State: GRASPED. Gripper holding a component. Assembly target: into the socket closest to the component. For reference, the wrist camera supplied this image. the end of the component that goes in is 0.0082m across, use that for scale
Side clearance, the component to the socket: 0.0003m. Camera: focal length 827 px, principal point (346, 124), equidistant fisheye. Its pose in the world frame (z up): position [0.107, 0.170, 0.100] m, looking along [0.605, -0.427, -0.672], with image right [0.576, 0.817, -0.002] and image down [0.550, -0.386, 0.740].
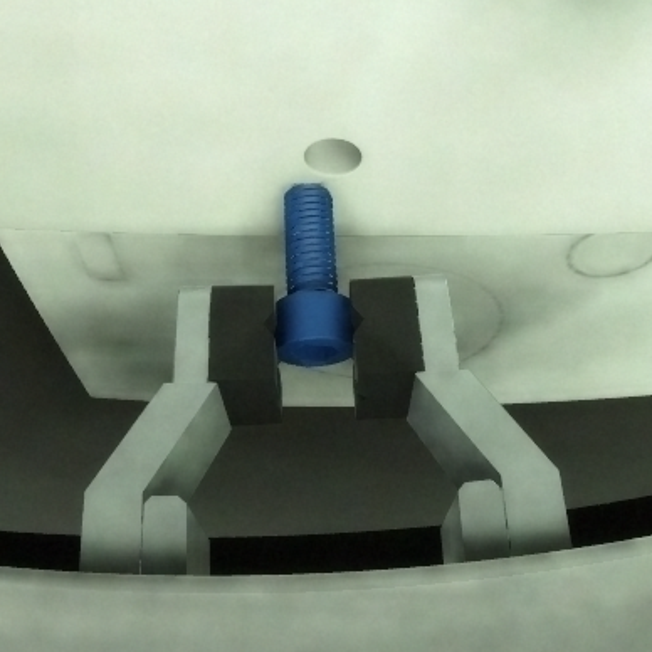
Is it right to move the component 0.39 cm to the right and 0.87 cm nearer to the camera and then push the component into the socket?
No. Swing the component's back end 4° to the left and 6° nearer to the camera, pivoting on its leading end. Then make that move, and slide it straight in.

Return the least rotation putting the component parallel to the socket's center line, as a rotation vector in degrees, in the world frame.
[0, -8, 0]

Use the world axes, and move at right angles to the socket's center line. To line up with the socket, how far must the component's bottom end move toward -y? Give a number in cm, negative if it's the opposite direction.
-0.84

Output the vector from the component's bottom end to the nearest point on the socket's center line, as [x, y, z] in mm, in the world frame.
[-4.5, 8.4, 0.0]

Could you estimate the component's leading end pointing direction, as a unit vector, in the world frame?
[-0.13, 0.00, -0.99]
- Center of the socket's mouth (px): (332, 158)
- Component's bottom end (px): (308, 196)
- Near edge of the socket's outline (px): (333, 140)
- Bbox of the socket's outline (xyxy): [304, 140, 360, 176]
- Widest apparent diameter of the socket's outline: 56 px
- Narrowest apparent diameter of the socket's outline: 36 px
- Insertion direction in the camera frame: [0.00, -0.74, 0.67]
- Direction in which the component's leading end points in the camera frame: [-0.07, -0.81, 0.59]
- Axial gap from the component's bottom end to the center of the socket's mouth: 0.11 cm
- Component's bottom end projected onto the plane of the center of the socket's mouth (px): (308, 191)
